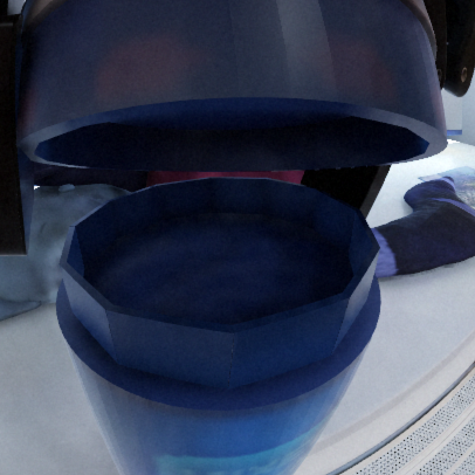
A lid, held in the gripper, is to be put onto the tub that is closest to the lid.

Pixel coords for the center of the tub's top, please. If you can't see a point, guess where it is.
(219, 218)

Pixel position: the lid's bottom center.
(231, 158)

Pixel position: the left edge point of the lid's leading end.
(52, 164)

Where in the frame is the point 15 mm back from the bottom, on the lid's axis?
(227, 79)

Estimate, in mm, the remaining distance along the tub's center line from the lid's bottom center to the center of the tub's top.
14 mm

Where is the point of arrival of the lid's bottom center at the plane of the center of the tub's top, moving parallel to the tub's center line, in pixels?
(233, 227)

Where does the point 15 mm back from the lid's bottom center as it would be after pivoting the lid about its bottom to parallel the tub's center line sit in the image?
(224, 74)

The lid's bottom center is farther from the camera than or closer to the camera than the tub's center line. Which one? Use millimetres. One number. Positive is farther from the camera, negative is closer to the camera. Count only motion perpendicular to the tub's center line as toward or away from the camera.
-5

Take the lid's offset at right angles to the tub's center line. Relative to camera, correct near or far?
Far

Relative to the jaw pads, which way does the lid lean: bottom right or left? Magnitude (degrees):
0°

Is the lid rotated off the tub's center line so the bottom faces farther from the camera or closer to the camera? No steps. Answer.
Closer

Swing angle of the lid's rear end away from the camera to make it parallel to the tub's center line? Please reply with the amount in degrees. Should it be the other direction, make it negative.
-18

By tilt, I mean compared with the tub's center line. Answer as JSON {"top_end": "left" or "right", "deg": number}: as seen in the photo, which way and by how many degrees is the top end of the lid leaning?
{"top_end": "right", "deg": 2}

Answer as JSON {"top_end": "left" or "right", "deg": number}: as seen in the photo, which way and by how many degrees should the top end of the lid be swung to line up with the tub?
{"top_end": "left", "deg": 2}
